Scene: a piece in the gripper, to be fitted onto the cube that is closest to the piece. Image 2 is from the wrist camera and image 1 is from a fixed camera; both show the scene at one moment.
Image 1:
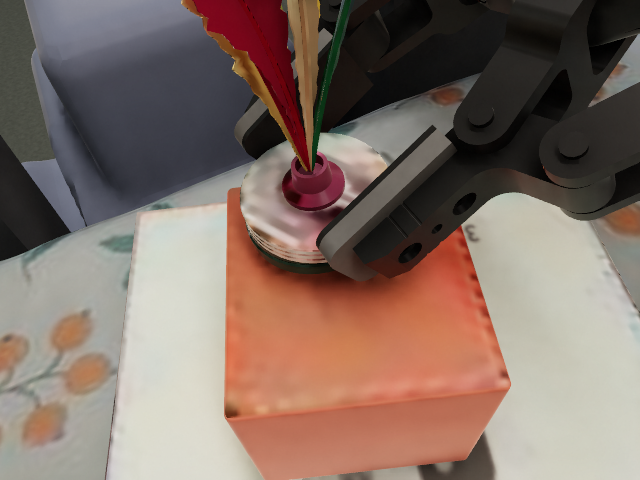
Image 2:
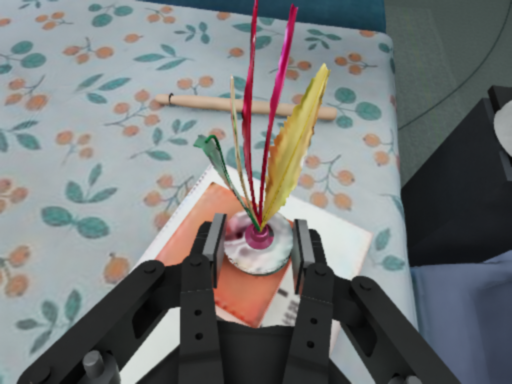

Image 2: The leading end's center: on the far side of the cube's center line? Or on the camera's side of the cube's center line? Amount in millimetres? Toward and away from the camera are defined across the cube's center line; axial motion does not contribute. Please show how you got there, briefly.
Image 2: leading end at (259,244), cube at (231,245)
Image 1: leading end at (316,215), cube at (349,271)
Let g be the gap along the axis, d the offset away from image 2's camera, and s the offset to the right in image 2
s ≈ 17.2 mm
In image 2 it looks -2.1 mm out along the axis: 0.34 g + 0.93 d - 0.13 s = -2.1
In image 1 it looks 16.1 mm out along the axis: 0.54 g - 0.5 d + 0.67 s = 16.1
Solving: g = 6.4 mm, d = -2.2 mm
Answer: camera's side, 2.2 mm

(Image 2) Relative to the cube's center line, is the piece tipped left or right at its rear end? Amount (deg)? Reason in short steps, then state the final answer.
Leading end at (259,244)
50 mm back along its center line: (264,200)
If it were straight, that would be at (263,207)
The difference has a component of 1.2 px right
At about 2.18 px/mm, that's 1.2 / 2.18 = 0.6 mm
Its rear end leans asin(0.6 / 50) = 1° that way, so its leading end points left
Answer: right, 1°

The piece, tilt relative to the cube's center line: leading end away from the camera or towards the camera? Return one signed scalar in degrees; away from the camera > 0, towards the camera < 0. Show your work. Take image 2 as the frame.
Leading end at (259,244)
50 mm back along its center line: (264,200)
If it were straight, that would be at (263,207)
The difference has a component of 7.1 px away from the camera
At about 1.94 px/mm, that's 7.1 / 1.94 = 3.7 mm
Its rear end leans asin(3.7 / 50) = 4° that way, so its leading end points towards the camera
Answer: -4
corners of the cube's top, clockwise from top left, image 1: (226,186), (442,162), (514,387), (222,420)
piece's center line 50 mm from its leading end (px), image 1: (284,68)
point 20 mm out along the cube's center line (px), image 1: (347,227)
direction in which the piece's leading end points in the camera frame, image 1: [0.13, 0.56, 0.82]
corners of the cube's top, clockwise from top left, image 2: (212,179), (307,228), (256,329), (149,264)
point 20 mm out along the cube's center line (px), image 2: (229,233)
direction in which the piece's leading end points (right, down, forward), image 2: [-0.03, 0.56, 0.83]
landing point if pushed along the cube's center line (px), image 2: (259,248)
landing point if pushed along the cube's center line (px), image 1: (318,228)

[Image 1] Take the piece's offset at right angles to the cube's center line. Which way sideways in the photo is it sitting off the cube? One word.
left

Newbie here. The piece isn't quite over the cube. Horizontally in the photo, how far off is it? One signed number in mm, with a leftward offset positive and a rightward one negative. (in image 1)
+7.8 mm
